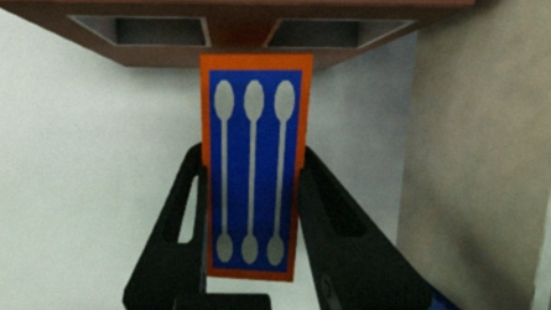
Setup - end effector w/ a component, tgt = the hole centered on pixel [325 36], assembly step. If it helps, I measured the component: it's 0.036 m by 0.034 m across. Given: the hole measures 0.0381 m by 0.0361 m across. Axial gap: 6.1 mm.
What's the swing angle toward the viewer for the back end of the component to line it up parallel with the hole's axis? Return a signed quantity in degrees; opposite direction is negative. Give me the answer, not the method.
10

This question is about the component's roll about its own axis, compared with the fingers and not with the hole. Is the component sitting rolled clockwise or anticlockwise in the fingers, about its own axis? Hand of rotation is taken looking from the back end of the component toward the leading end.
anticlockwise

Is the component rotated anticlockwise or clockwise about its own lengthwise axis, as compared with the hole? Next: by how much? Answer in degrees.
anticlockwise, 5°

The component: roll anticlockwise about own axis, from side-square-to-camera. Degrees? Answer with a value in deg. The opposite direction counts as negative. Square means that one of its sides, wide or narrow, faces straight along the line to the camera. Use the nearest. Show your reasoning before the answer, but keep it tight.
Across its leading end, its midline runs from (207, 54) to (304, 53)
Square to the camera, that would run from (207, 54) to (304, 53)
So it's rolled about 0°
=> 0
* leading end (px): (255, 54)
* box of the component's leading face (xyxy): [199, 53, 313, 54]
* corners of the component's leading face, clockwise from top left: (199, 53), (313, 53), (298, 54), (213, 54)
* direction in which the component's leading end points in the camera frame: [0.00, -0.95, -0.31]
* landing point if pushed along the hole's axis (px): (255, 36)
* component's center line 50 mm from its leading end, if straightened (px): (251, 185)
